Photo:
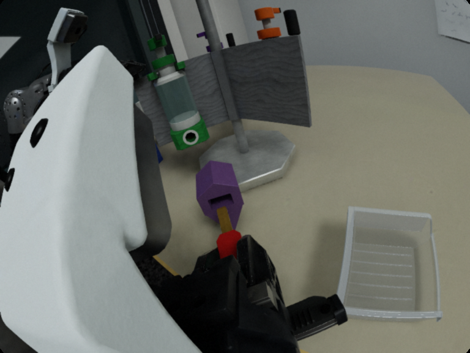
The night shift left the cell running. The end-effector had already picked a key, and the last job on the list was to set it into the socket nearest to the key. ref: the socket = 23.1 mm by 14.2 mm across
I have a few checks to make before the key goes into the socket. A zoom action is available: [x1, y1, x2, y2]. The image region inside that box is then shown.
[150, 160, 280, 290]
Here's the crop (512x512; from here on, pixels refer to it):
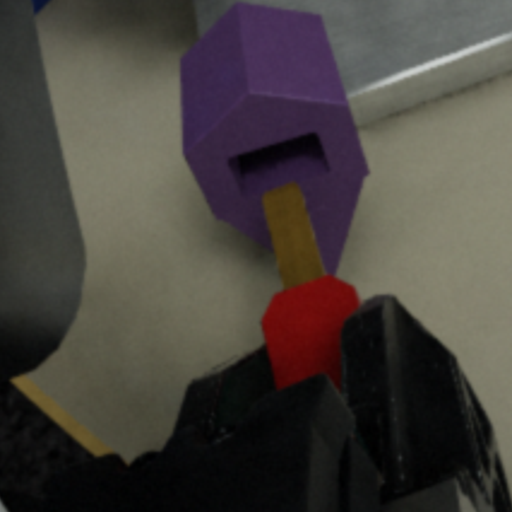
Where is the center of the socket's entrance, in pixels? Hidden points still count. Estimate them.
(279,165)
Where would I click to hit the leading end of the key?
(279,188)
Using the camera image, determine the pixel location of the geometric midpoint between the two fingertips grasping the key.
(325,329)
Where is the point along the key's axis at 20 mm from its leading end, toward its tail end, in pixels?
(298,259)
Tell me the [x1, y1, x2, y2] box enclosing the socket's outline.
[225, 131, 331, 198]
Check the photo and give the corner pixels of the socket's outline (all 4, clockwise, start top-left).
(225,158), (316,131), (331,172), (244,198)
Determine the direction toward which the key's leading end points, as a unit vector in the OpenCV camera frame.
[-0.24, -0.64, 0.73]
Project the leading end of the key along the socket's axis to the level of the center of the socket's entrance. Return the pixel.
(272,145)
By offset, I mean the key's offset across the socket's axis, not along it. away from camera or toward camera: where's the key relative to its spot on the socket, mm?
toward camera, 7 mm
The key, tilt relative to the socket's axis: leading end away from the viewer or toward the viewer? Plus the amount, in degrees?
7° toward
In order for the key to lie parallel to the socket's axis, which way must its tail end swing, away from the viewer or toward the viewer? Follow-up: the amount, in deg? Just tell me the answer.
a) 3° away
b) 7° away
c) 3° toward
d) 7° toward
d
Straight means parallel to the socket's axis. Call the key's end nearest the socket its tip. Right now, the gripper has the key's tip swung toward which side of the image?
Left
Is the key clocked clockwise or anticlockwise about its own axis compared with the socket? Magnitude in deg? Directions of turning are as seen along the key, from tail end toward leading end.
4° anticlockwise
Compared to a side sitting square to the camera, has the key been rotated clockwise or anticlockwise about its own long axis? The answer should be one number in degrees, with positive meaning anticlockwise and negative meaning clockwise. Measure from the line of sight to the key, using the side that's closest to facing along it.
10
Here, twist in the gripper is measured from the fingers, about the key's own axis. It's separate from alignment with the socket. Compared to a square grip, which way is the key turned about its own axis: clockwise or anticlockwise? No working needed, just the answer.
Clockwise
